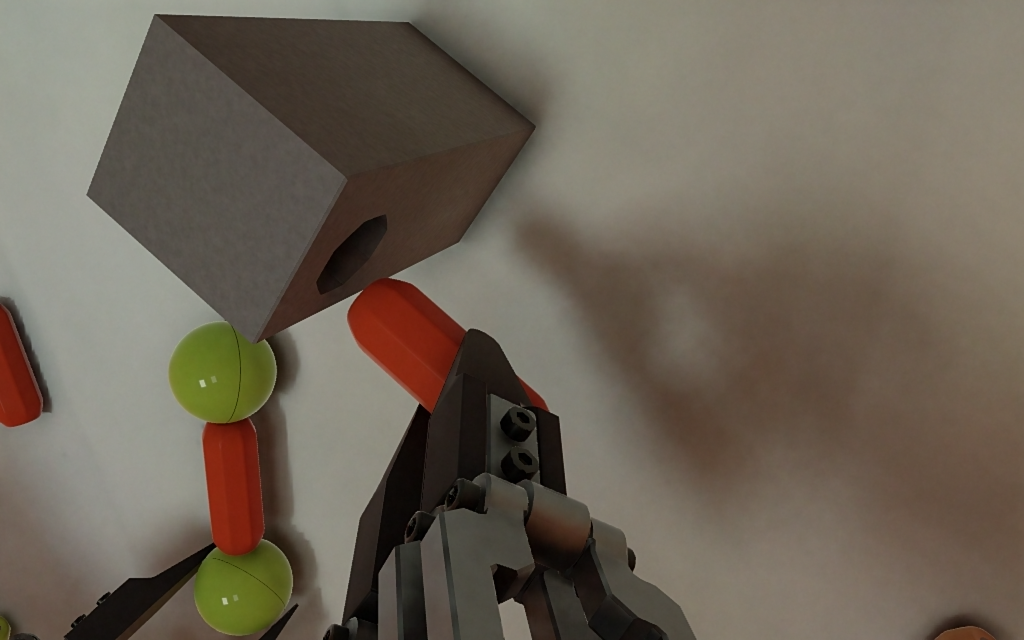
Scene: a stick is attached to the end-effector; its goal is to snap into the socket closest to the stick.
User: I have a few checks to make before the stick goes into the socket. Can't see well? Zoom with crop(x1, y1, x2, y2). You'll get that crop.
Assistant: crop(270, 170, 510, 410)
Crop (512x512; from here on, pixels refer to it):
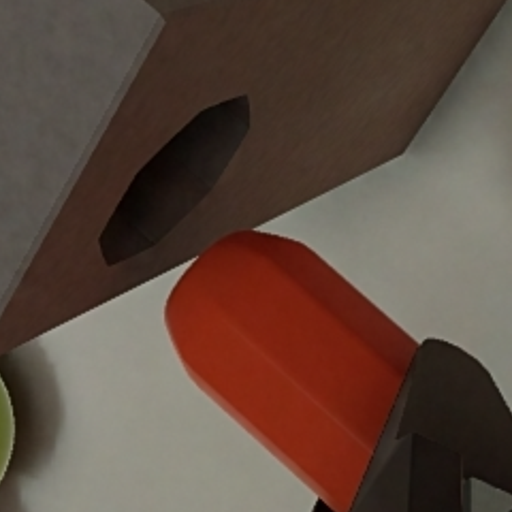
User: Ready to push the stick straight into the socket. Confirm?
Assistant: Not yet. Tilt the stick's tail end 4 degrees away from the viewer, pivoting on its leading end. Shift the stick 5.3 mm toward the top of the picture and 7.4 mm toward the viewer. Then slide it straight in.
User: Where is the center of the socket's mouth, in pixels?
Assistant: (177, 181)
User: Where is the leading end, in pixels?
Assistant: (205, 274)
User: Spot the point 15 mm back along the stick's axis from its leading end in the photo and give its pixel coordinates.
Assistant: (309, 367)
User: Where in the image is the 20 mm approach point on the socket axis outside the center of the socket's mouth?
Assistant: (324, 308)
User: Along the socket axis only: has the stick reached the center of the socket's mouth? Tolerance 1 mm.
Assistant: no
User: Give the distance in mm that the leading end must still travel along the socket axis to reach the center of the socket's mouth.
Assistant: 6.6 mm
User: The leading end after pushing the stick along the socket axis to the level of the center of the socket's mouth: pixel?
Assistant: (158, 233)
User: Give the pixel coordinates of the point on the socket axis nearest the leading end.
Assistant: (225, 223)
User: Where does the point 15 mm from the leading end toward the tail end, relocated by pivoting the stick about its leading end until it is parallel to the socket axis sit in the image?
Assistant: (311, 367)
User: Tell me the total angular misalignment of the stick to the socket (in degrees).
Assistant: 4
